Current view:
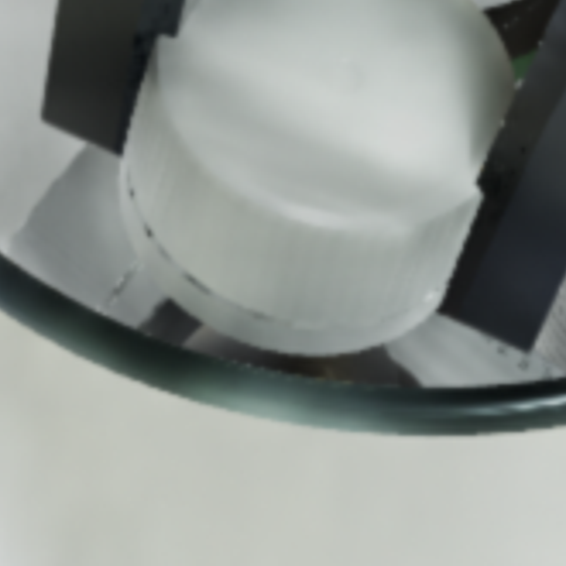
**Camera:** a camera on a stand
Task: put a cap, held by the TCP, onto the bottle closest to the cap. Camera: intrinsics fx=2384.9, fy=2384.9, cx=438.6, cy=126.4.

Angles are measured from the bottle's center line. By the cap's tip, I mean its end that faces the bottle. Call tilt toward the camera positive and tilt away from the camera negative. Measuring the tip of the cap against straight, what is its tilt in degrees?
-6°
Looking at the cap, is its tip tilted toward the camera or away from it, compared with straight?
away
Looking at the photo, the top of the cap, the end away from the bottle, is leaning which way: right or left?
right
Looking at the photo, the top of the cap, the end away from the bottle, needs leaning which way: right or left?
left
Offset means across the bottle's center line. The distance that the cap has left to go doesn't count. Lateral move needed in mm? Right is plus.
-2 mm
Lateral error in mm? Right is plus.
2 mm
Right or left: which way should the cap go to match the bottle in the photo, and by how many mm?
Left, 2 mm
